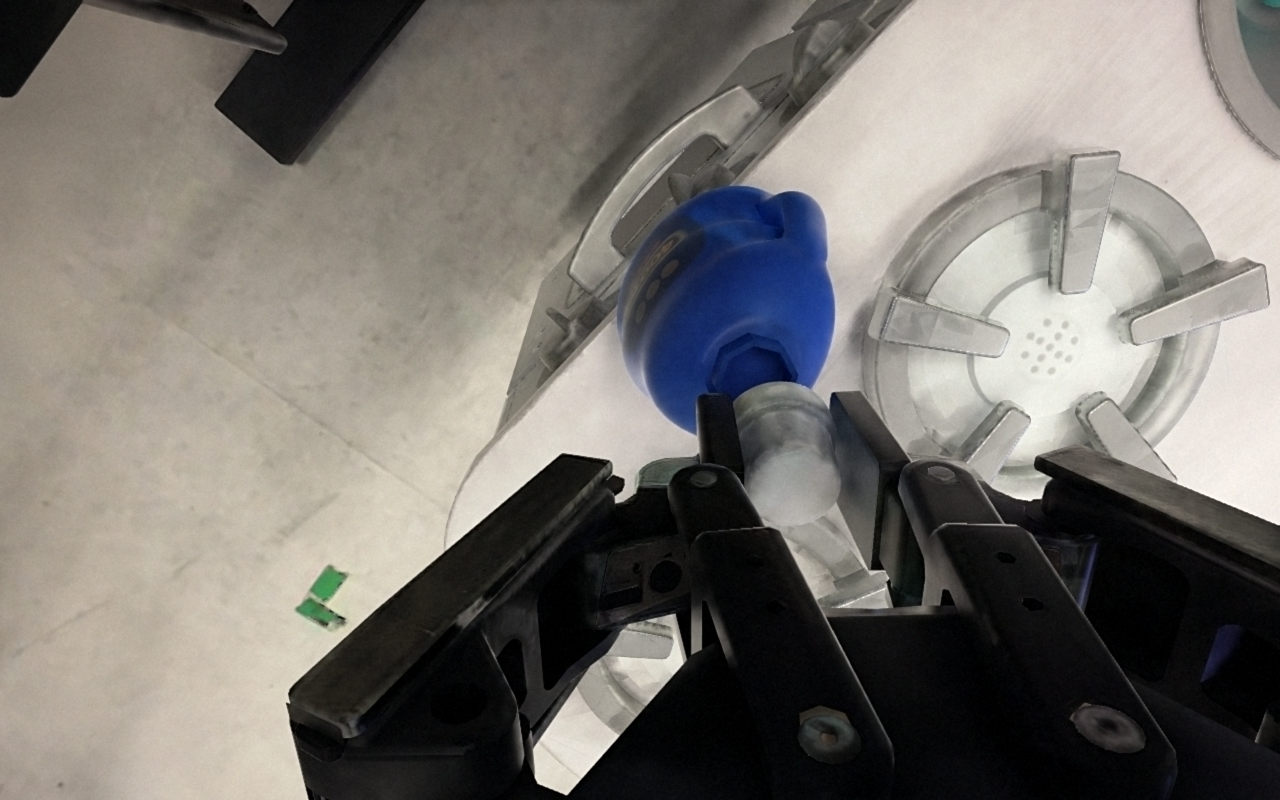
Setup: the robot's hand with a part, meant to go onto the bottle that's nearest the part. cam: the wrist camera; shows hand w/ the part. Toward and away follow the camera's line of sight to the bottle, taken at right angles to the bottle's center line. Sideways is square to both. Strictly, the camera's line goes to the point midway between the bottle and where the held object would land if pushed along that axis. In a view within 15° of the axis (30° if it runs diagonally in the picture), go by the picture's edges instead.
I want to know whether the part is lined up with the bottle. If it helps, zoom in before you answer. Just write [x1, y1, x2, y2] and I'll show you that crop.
[630, 270, 890, 530]
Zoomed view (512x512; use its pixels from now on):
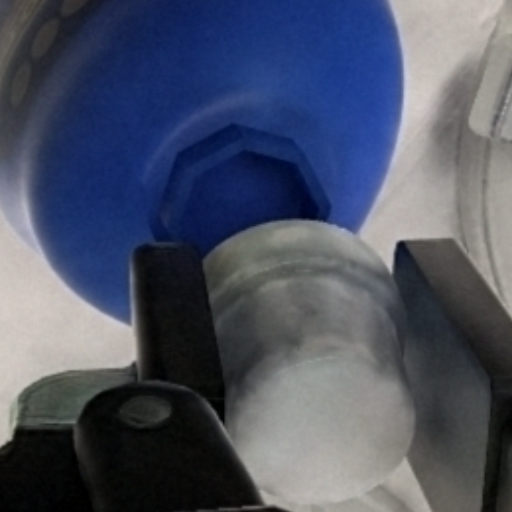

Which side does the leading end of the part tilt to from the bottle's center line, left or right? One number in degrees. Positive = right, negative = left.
7.0

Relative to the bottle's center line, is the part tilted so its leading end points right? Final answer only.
yes

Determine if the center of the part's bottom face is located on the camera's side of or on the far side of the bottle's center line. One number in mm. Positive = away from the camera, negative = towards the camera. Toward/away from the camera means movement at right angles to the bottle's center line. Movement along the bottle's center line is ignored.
8.2

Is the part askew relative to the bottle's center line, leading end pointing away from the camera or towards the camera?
towards

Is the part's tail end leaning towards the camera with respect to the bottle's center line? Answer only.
no

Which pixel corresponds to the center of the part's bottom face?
[286, 313]

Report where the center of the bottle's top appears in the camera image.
[249, 218]

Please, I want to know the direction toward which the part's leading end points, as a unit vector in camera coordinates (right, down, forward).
[0.00, -0.47, 0.88]

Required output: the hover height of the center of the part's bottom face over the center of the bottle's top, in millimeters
10.3

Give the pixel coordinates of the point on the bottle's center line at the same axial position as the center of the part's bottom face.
[267, 247]

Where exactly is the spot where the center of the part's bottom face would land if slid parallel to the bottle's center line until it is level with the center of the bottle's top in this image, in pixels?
[267, 281]

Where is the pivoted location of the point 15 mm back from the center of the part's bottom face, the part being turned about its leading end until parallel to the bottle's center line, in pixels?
[318, 367]
